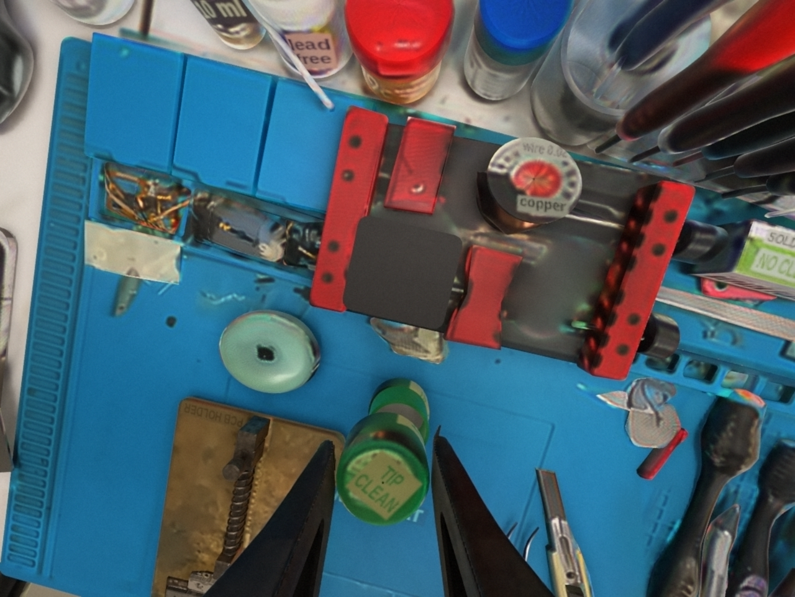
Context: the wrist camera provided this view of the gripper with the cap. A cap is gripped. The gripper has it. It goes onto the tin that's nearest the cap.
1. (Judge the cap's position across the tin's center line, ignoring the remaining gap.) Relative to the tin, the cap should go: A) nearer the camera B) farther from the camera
A
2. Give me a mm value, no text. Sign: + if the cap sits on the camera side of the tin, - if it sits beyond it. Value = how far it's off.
-1.0
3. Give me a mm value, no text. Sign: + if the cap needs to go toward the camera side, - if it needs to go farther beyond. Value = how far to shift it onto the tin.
1.0
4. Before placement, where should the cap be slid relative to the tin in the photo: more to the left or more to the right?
It should be slid more to the right.
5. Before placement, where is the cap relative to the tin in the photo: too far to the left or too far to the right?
It's too far to the left.
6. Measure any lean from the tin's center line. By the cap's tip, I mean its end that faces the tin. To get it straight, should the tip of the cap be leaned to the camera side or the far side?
Lean it 6° to the camera side.
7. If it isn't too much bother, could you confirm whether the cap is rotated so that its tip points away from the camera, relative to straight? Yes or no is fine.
Yes
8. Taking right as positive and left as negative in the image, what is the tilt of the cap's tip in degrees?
-3°
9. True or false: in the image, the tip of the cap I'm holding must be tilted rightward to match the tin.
True
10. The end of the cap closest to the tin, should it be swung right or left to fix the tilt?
It should be swung right.
